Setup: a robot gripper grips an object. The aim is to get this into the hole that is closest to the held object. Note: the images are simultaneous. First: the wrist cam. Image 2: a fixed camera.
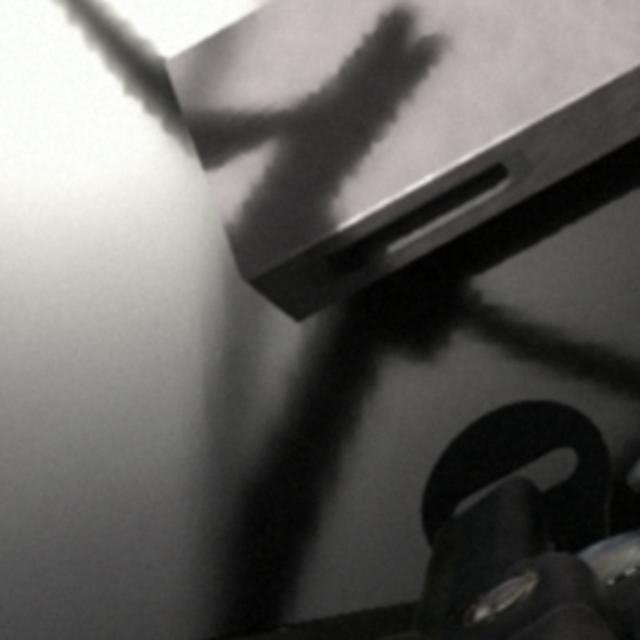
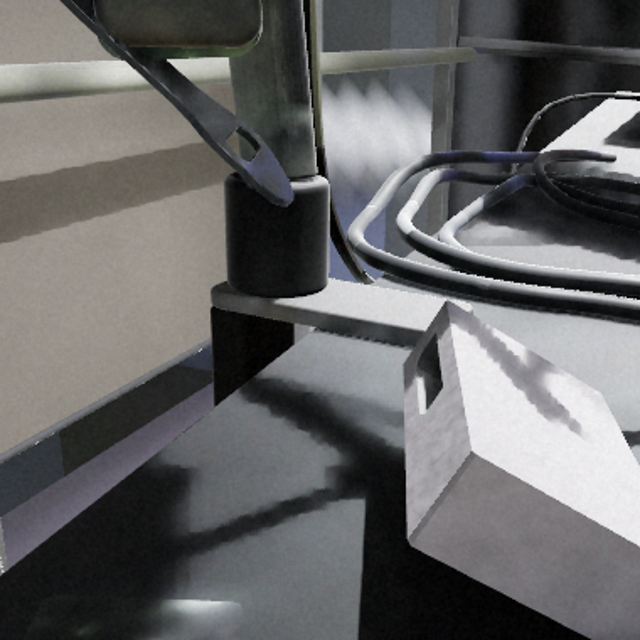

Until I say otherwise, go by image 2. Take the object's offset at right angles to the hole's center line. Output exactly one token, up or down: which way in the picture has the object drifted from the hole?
up
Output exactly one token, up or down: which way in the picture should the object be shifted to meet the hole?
down
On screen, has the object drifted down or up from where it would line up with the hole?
Up
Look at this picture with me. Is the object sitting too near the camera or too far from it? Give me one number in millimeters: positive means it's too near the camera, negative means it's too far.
+4.2 mm
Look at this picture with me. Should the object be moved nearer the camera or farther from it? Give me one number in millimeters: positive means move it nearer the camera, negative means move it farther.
-4.2 mm
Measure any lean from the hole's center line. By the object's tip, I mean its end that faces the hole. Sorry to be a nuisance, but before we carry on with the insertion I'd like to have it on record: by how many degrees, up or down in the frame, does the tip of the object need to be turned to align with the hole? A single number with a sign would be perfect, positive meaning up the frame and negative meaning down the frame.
+14°
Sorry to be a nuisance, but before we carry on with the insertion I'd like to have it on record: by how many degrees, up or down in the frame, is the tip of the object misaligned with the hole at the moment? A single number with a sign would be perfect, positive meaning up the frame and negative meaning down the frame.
-14°
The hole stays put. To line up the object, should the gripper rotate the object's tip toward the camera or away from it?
Rotate the tip 6° toward the camera.
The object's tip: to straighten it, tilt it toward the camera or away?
Toward, by 6°.
